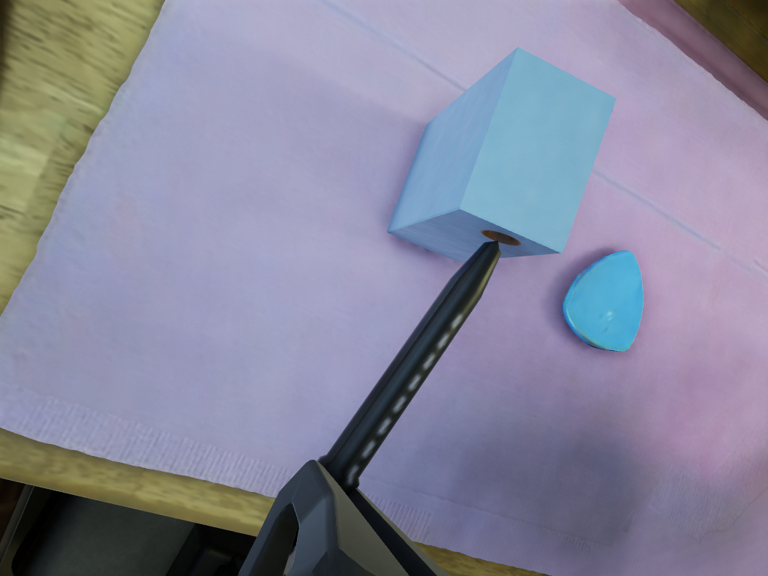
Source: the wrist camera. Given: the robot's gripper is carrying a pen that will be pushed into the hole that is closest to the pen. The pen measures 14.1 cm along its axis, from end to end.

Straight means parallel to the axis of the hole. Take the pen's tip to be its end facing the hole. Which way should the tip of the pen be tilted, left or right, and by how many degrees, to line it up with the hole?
Left, 14 degrees
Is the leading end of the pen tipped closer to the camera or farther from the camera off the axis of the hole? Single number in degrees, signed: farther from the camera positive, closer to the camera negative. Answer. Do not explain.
6
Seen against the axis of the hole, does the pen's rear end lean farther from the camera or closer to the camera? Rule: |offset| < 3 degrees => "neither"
Closer
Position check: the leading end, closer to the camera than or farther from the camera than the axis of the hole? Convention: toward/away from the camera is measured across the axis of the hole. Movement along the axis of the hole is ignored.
Closer
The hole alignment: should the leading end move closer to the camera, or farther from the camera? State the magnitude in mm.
Farther, 5.9 mm
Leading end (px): (497, 240)
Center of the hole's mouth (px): (500, 237)
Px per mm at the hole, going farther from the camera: 0.7
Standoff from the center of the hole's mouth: 2.3 mm
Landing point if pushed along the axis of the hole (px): (500, 233)
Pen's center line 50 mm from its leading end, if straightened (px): (438, 406)
